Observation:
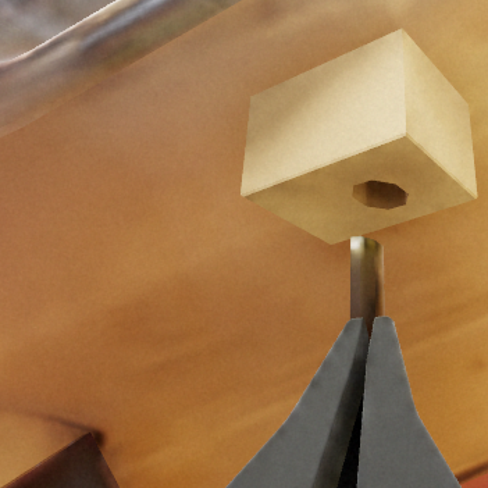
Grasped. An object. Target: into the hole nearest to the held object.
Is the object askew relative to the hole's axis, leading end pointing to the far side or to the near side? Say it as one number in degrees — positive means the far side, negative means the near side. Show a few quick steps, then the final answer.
Leading end at [367, 242]
20 mm back along its center line: [367, 324]
If it were straight, that would be at [367, 324]
The difference has a component of 0.7 px to the near side
At about 1.45 px/mm, that's 0.7 / 1.45 = 0.5 mm
Its back end leans asin(0.5 / 20) = 1° that way, so its leading end points to the far side
=> 1
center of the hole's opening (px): [380, 195]
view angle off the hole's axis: 60°
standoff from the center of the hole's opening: 12.3 mm
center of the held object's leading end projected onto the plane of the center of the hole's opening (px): [367, 196]
